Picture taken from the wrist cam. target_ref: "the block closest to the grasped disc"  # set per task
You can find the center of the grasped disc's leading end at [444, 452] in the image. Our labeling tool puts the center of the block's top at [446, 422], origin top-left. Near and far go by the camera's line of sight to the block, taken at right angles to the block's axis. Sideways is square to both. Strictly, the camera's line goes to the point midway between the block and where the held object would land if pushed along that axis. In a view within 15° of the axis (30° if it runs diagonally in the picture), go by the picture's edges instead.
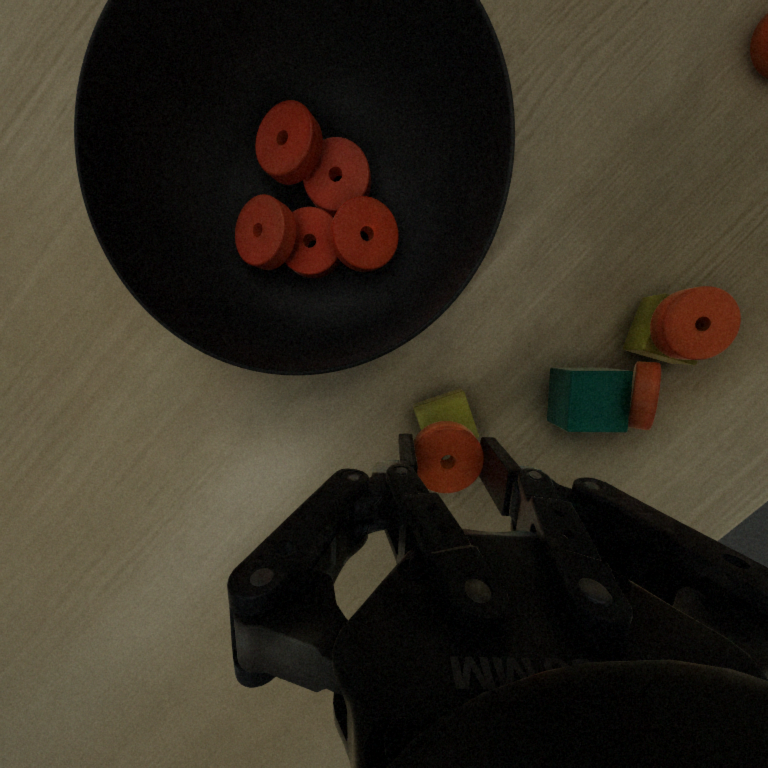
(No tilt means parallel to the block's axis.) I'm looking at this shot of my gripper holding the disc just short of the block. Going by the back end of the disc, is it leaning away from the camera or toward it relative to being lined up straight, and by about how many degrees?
Away from the camera, 7°
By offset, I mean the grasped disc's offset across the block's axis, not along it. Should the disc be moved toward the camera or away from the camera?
toward the camera
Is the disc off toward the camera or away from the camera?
away from the camera
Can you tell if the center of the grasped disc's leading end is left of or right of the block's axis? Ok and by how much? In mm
9 mm left
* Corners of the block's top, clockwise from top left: [412, 407], [464, 390], [480, 437], [429, 454]
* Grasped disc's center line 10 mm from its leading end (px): [447, 461]
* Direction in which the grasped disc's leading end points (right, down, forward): [0.00, -0.23, 0.97]
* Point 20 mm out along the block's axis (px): [452, 432]
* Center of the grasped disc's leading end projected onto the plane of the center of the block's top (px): [439, 441]
